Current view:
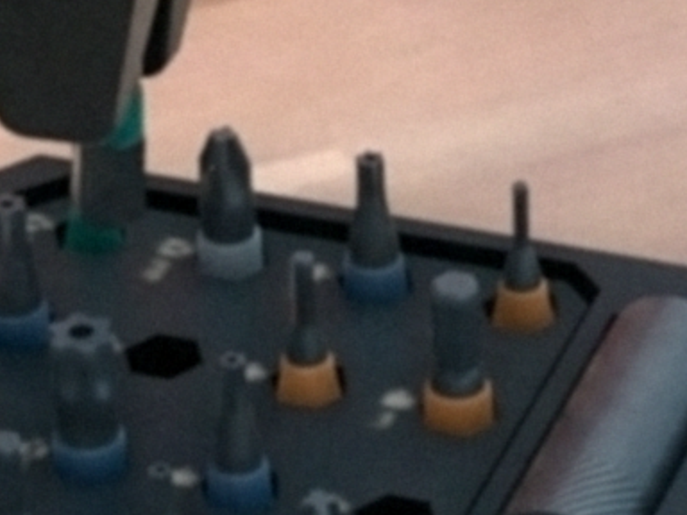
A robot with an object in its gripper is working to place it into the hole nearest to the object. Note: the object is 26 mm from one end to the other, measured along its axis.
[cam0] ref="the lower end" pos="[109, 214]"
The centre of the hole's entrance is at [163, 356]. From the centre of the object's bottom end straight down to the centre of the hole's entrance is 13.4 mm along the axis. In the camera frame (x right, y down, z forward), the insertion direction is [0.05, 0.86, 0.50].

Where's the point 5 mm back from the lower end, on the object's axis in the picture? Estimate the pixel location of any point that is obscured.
[109, 170]
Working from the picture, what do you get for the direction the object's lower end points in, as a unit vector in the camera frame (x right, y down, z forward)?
[-0.02, 0.86, 0.51]
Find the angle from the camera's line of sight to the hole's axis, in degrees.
56
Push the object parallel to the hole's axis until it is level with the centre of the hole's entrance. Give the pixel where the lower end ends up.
[117, 331]
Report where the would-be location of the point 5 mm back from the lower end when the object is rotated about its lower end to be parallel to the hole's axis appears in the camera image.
[106, 169]
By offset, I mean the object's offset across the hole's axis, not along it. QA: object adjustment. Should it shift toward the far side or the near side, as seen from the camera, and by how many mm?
Near side, 4.8 mm
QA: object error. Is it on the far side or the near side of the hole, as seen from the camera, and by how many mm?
Far side, 4.8 mm
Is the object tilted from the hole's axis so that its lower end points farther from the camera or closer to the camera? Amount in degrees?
1° farther
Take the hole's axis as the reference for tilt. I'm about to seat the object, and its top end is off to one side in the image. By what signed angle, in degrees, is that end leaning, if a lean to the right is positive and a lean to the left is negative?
4°
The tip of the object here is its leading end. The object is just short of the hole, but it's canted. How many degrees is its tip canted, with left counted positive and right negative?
+4°
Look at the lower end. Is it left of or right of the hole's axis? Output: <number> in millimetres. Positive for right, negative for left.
-4.3
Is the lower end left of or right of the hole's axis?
Left
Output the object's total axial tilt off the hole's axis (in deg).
4
